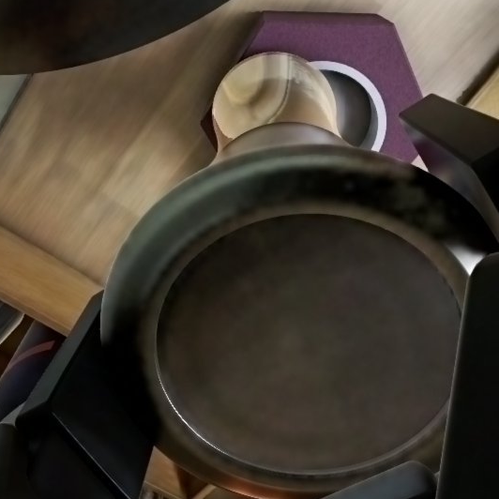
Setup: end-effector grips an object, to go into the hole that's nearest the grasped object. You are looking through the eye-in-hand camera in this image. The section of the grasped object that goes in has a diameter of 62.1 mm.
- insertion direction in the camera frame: [0.05, -0.43, 0.90]
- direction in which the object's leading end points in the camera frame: [0.06, -0.33, 0.94]
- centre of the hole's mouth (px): x=317, y=128
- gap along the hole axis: 10 mm
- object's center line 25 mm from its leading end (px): x=275, y=125
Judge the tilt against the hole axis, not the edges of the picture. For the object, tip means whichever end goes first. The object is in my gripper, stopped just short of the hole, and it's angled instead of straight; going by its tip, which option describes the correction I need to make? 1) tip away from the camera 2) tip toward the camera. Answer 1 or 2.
2
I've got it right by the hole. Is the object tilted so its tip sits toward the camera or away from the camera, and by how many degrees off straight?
Tip away from the camera, 6°
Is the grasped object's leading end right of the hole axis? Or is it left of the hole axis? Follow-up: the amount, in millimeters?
20 mm left
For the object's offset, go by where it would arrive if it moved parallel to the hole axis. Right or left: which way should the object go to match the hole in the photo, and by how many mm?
Right, 20 mm
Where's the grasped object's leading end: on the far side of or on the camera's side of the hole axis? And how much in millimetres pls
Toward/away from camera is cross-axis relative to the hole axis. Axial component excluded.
16 mm to the camera's side
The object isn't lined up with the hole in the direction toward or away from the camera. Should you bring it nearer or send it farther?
Farther
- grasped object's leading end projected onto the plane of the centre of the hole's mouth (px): x=273, y=108
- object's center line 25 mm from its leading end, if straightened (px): x=275, y=131
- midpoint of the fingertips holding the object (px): x=276, y=232
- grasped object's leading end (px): x=273, y=114
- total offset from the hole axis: 26 mm
